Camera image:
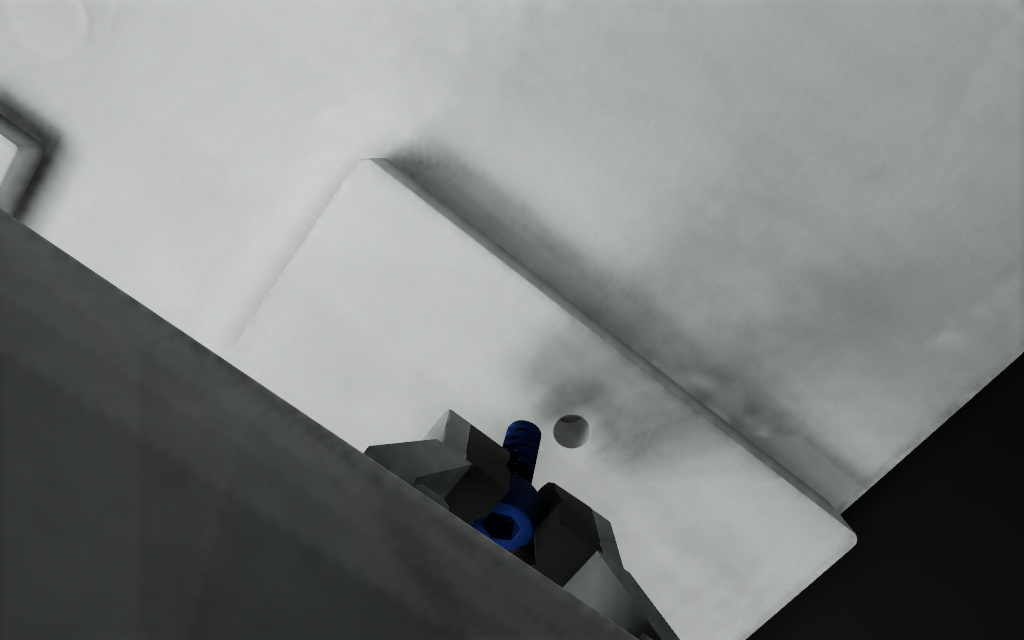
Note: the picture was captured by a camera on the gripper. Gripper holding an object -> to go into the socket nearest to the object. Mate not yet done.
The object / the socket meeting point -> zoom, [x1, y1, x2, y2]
[370, 340, 610, 580]
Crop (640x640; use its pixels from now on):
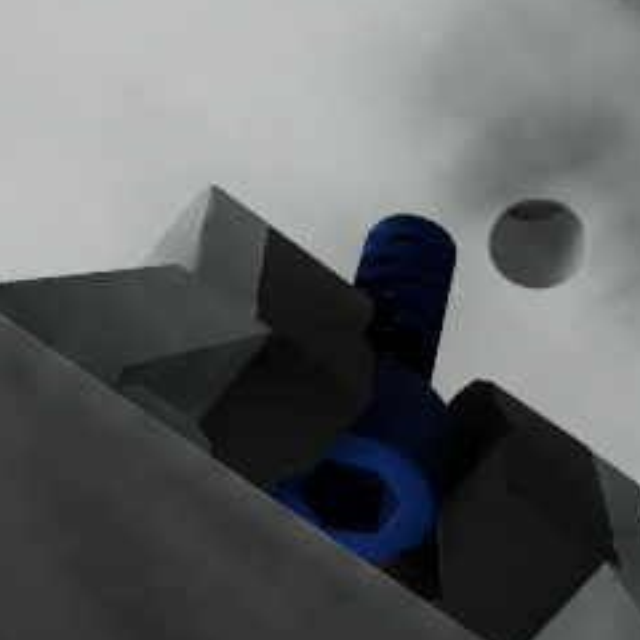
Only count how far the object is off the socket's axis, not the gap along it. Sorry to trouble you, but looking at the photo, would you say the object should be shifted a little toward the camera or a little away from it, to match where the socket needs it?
away
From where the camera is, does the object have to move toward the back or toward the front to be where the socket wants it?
back
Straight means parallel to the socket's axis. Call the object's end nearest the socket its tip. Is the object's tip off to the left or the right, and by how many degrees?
The right, 8°
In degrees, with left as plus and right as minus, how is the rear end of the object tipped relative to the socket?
+8°
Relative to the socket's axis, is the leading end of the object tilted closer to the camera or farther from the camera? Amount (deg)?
closer, 11°
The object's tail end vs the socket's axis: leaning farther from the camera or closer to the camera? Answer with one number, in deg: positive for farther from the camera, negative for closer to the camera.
11
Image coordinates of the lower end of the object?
(411, 247)
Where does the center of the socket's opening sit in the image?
(539, 245)
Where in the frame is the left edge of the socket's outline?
(489, 246)
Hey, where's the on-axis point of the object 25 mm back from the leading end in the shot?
(356, 468)
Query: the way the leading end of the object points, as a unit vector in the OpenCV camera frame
[0.17, -0.46, 0.87]
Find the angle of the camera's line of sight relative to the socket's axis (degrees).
27°
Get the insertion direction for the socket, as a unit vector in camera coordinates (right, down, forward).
[0.04, -0.28, 0.96]
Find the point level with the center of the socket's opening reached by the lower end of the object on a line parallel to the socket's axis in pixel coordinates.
(413, 205)
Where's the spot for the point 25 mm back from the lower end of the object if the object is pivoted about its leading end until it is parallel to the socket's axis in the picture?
(403, 415)
